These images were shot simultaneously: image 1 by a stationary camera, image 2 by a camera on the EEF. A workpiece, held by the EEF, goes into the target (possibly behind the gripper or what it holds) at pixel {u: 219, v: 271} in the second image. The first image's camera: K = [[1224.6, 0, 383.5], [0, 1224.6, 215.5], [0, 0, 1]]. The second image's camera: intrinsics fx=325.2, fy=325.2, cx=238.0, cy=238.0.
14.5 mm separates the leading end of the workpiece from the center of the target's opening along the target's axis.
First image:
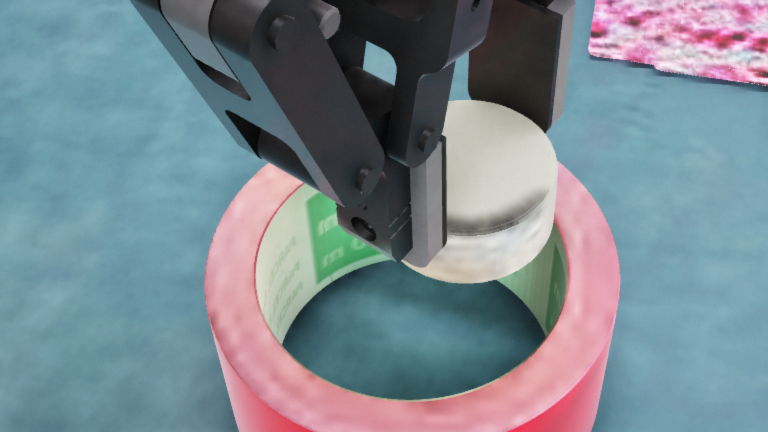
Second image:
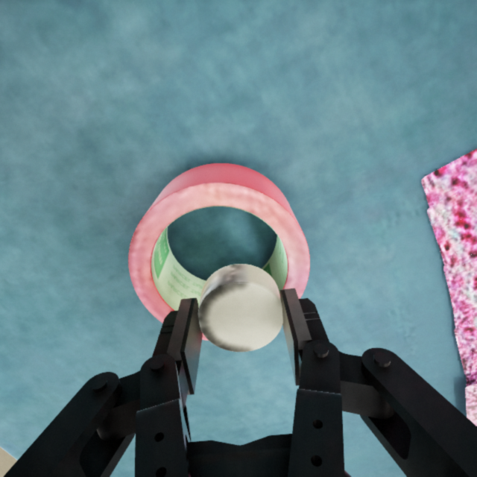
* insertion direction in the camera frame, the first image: [0.04, 0.63, 0.78]
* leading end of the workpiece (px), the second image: [240, 297]
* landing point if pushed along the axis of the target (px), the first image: [464, 252]
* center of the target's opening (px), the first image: [411, 263]
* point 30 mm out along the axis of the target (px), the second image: [217, 303]
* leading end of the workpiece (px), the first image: [465, 215]
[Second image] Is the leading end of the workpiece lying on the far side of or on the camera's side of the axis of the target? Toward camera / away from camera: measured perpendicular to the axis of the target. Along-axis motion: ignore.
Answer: far side
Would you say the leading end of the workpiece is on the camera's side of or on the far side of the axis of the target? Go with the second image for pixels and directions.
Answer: far side
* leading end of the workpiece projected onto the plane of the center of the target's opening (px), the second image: [239, 282]
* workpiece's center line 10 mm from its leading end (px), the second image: [240, 309]
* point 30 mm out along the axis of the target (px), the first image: [408, 182]
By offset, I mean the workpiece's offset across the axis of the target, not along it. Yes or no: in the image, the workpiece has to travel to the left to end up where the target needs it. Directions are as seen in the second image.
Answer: Yes
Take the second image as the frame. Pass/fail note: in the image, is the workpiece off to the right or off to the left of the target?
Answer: Off to the right
